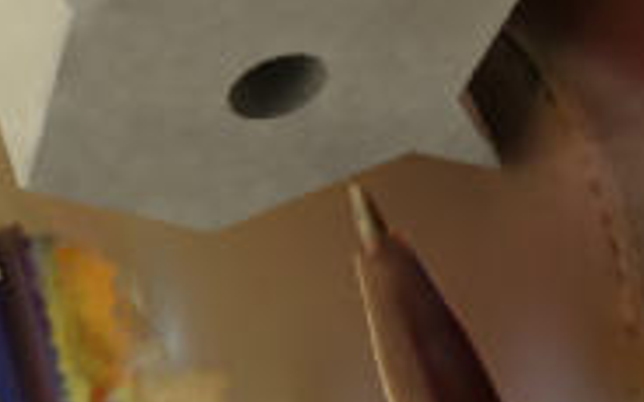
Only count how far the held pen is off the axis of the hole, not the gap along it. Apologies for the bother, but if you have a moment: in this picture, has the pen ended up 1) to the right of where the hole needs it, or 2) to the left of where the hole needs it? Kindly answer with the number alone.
1
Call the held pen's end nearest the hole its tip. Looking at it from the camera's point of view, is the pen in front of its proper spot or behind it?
behind
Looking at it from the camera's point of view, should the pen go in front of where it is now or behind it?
front
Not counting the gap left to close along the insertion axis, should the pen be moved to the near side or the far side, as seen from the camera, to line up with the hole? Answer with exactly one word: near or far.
near
